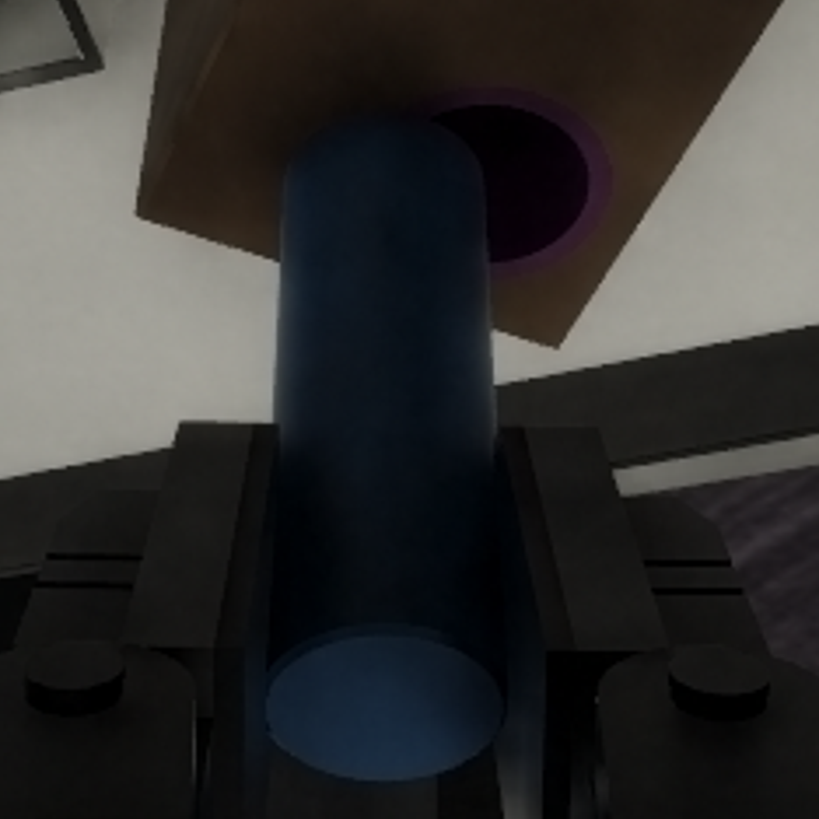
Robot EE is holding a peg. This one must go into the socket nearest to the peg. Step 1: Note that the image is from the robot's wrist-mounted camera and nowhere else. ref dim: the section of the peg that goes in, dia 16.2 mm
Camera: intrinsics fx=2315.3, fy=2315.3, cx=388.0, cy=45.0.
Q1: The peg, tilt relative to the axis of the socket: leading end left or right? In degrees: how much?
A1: Left, 1°
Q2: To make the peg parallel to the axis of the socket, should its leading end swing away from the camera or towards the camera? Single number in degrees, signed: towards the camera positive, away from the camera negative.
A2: -1
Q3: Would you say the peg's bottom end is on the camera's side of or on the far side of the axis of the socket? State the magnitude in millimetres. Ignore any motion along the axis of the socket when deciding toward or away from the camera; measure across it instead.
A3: Camera's side, 1.9 mm
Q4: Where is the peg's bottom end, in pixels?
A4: (383, 184)
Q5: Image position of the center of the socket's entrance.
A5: (485, 186)
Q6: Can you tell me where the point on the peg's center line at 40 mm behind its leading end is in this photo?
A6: (385, 582)
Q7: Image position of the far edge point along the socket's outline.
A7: (484, 263)
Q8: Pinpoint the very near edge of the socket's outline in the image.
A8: (486, 104)
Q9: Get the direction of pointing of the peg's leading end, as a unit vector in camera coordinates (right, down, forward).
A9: [-0.01, -0.61, 0.79]
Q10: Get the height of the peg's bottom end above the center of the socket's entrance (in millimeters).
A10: 2.0 mm
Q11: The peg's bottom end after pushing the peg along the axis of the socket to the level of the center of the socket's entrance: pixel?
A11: (384, 168)
